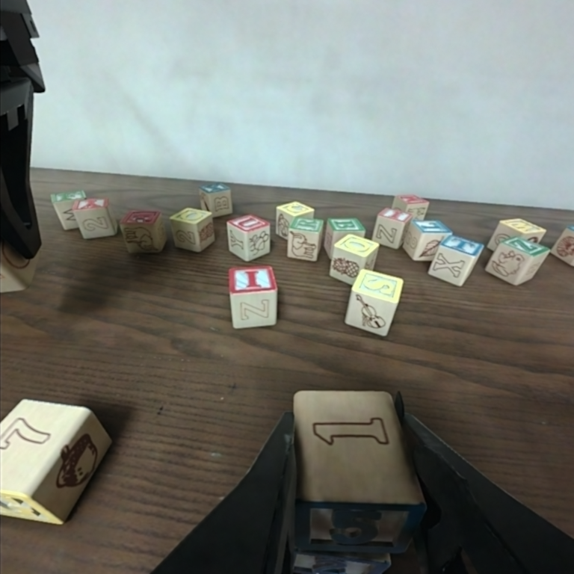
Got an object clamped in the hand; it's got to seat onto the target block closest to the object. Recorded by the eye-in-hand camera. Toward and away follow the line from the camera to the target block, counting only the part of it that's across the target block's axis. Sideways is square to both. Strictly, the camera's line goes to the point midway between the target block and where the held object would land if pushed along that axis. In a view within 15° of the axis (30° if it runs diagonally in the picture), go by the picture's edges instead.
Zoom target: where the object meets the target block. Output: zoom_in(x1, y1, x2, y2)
zoom_in(250, 384, 440, 574)
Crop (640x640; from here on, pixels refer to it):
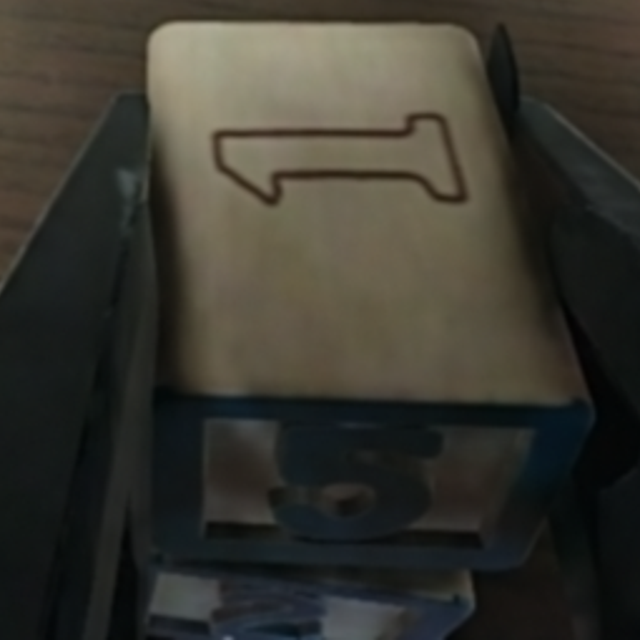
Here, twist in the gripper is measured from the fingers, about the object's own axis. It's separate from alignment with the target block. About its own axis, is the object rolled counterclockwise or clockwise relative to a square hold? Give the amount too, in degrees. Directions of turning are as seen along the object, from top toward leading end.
counterclockwise, 2 deg
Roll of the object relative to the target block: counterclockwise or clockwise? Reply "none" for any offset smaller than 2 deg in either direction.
counterclockwise
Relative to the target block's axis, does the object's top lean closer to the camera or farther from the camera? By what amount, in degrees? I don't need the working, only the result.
farther, 2 deg
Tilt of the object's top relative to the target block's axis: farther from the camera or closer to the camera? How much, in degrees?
farther, 2 deg
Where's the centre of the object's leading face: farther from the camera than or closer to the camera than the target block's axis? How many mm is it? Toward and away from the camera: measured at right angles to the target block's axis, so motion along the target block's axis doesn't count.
0 mm
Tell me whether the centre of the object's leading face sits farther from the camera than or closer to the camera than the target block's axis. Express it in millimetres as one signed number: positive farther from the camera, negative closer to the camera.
0
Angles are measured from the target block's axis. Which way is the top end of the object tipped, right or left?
It's tipped left.
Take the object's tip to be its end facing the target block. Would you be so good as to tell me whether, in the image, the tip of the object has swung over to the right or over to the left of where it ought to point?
It has swung 6° over to the right.
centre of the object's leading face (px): (311, 359)
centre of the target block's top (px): (298, 373)
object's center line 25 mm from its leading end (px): (331, 213)
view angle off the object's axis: 24 deg
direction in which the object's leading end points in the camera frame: [0.04, 0.85, 0.52]
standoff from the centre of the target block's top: 4 mm
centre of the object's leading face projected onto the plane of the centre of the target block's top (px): (305, 373)
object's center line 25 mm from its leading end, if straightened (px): (360, 241)
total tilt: 7 deg
